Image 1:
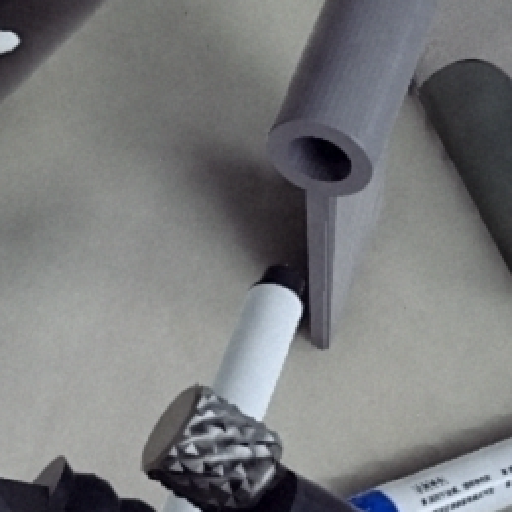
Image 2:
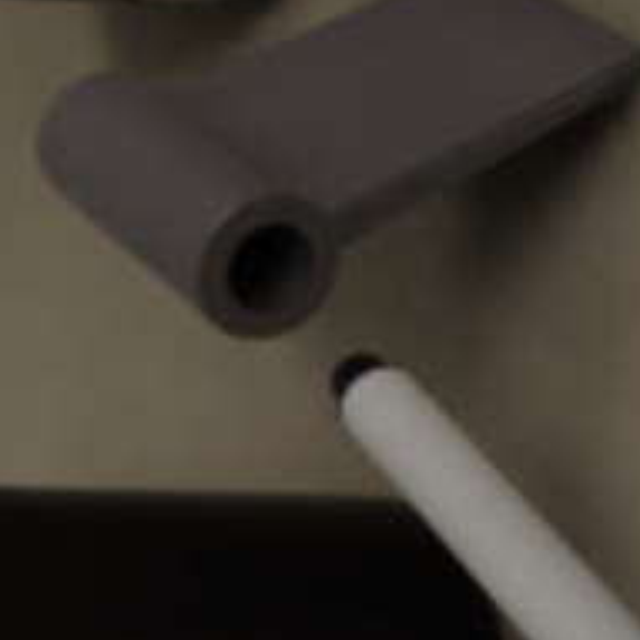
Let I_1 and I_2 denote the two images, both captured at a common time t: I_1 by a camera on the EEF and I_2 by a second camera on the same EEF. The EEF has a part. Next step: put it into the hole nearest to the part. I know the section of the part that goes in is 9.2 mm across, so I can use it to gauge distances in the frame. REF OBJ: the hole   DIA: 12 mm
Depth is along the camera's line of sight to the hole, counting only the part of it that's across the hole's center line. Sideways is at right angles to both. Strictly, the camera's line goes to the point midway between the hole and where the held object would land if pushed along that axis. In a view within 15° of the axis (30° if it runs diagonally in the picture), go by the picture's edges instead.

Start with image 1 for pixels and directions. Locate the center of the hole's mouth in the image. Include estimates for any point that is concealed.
[318, 159]

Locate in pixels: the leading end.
[284, 278]

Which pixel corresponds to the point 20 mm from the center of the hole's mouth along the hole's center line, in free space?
[282, 249]

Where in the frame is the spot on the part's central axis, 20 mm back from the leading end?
[248, 370]

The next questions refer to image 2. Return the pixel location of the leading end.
[358, 379]

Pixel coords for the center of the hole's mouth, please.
[271, 268]

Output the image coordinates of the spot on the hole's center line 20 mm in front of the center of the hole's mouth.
[362, 340]

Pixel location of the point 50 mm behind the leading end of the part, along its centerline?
[583, 631]

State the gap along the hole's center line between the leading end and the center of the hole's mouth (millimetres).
29.6 mm

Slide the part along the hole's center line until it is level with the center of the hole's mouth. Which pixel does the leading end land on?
[219, 268]

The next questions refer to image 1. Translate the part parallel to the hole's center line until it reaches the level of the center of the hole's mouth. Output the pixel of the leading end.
[338, 141]

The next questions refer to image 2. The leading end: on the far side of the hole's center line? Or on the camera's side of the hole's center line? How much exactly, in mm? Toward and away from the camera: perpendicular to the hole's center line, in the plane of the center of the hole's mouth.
camera's side, 6.0 mm

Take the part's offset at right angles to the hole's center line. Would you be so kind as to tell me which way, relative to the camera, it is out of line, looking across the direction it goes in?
Toward the camera

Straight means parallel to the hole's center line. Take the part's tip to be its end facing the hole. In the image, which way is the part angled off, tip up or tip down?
Tip up

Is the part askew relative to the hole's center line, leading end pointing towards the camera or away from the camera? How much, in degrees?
away, 6 degrees

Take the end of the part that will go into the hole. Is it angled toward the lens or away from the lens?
Away from the lens
